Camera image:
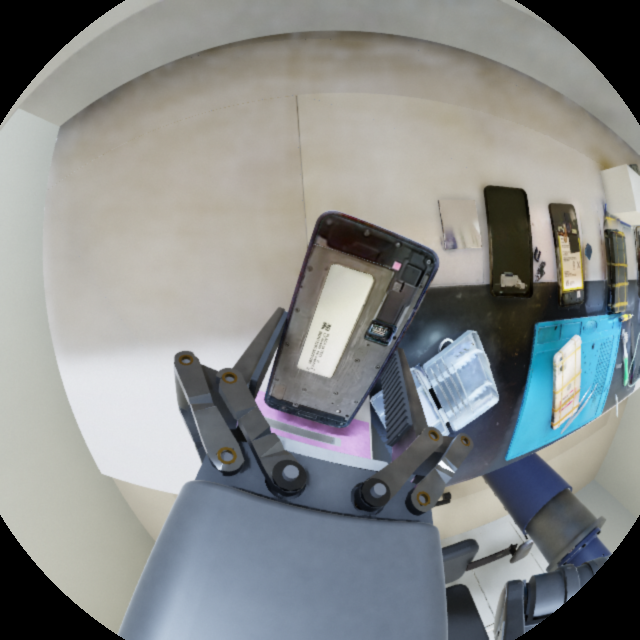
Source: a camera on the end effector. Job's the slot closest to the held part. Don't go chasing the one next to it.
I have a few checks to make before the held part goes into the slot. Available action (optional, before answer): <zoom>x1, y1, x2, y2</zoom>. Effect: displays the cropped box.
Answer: <zoom>170, 150, 510, 490</zoom>
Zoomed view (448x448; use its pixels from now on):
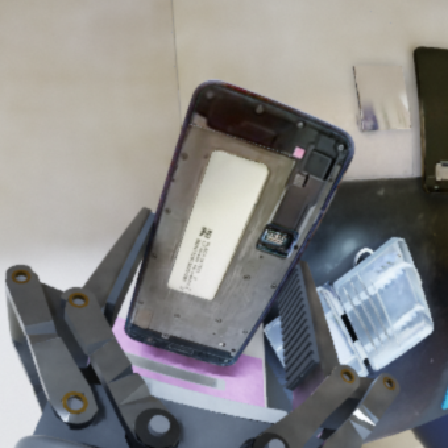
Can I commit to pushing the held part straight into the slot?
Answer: No. Shift the held part 1.0 mm left and 1.9 mm farther from the camera. Then push it straight in.
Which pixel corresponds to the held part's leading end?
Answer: (178, 350)
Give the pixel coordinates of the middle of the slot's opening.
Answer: (166, 370)
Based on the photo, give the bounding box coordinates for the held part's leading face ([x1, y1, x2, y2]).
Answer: [127, 330, 226, 368]
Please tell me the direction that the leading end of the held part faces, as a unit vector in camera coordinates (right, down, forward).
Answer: [-0.31, 0.83, 0.47]
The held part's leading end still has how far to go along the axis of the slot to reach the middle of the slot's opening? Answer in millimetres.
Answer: 25.4 mm
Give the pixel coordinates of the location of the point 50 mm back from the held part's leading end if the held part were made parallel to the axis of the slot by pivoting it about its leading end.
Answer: (205, 292)
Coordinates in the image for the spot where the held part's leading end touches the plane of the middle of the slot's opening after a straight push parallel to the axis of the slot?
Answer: (167, 372)
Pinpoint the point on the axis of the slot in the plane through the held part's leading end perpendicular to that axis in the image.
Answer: (177, 347)
